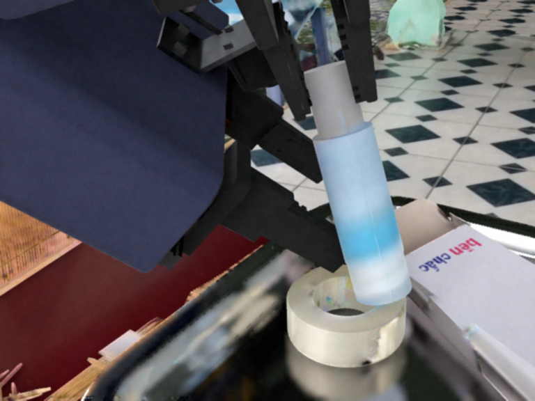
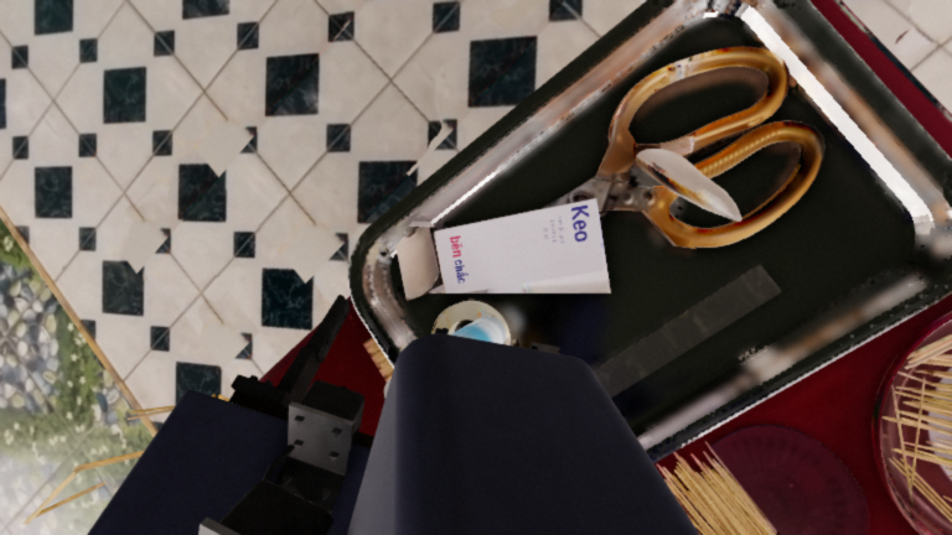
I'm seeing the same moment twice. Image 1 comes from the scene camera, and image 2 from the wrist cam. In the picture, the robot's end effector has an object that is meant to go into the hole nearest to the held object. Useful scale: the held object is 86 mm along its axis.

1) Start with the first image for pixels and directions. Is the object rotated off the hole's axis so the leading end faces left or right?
right

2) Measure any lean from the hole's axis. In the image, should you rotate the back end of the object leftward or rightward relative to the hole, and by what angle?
Rightward, 15°

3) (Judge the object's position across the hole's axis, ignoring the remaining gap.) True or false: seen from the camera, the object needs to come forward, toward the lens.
False

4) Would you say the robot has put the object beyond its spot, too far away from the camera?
No

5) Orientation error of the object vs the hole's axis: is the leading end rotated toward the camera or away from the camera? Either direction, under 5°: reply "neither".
toward

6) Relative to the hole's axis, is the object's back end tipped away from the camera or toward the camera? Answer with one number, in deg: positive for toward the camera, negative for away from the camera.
-9

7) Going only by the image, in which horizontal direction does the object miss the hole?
Rightward
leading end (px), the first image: (383, 291)
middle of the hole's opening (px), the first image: (345, 295)
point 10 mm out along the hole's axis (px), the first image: (346, 274)
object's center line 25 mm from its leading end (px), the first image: (367, 230)
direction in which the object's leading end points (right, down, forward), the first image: [0.28, 0.93, 0.25]
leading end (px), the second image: (489, 332)
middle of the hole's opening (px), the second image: (467, 341)
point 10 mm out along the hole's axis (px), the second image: (463, 344)
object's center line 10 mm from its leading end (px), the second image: (481, 338)
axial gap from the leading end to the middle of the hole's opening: 9.5 mm
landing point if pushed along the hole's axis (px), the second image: (492, 330)
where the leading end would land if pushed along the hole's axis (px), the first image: (382, 312)

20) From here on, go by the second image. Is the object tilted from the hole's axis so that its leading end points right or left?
right

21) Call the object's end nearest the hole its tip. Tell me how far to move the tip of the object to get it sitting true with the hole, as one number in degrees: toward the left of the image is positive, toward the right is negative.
15°
